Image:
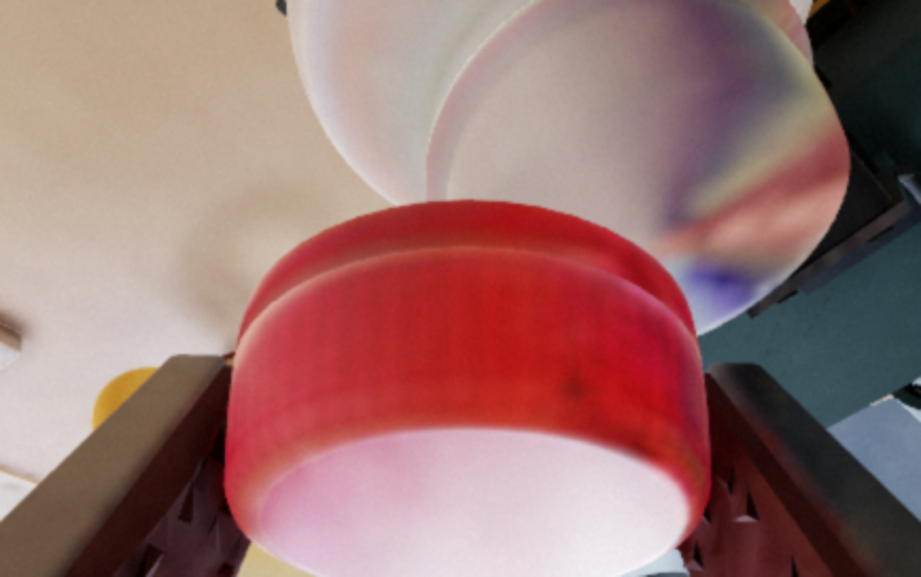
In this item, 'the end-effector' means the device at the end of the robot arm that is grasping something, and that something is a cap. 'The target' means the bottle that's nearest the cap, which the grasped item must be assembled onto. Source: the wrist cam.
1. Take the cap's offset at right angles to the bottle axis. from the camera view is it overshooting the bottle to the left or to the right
to the left

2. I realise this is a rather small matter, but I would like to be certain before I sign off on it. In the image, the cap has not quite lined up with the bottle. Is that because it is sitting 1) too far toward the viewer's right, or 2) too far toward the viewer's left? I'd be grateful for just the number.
2

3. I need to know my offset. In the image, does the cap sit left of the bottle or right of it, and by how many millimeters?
Left of it, 20 mm

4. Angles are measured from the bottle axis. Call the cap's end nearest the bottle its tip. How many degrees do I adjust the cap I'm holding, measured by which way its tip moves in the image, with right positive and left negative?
-11°

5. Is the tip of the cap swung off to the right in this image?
Yes.

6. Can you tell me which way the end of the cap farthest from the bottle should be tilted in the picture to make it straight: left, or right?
Right

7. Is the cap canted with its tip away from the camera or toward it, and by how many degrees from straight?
Tip away from the camera, 4°
